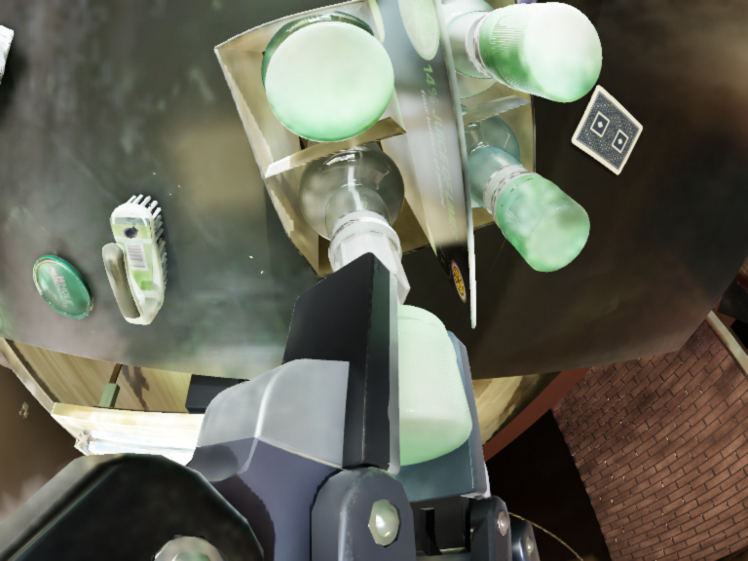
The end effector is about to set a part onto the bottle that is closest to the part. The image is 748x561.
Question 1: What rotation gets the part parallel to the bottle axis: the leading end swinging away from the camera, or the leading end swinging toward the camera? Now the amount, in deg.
1° toward
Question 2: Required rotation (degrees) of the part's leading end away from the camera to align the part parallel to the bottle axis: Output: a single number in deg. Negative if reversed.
-1
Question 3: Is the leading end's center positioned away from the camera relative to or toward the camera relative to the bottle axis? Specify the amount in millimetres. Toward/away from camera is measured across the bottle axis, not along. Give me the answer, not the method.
8.8 mm toward
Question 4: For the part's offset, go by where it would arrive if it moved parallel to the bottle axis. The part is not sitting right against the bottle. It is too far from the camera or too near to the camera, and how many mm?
Too near to the camera, by 8.8 mm.
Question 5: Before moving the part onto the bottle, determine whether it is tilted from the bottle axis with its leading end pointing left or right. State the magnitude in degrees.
5° right
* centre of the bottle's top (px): [375, 294]
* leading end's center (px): [389, 346]
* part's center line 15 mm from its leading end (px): [397, 408]
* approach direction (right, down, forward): [-0.15, -0.63, 0.76]
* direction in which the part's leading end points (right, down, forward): [-0.07, -0.63, 0.77]
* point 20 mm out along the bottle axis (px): [387, 349]
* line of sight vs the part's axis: 51°
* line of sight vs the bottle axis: 43°
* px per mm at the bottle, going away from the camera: 2.5
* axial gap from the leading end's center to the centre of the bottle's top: 25.9 mm
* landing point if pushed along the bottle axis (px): [371, 271]
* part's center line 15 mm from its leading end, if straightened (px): [404, 407]
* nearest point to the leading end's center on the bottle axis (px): [392, 368]
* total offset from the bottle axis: 8.8 mm
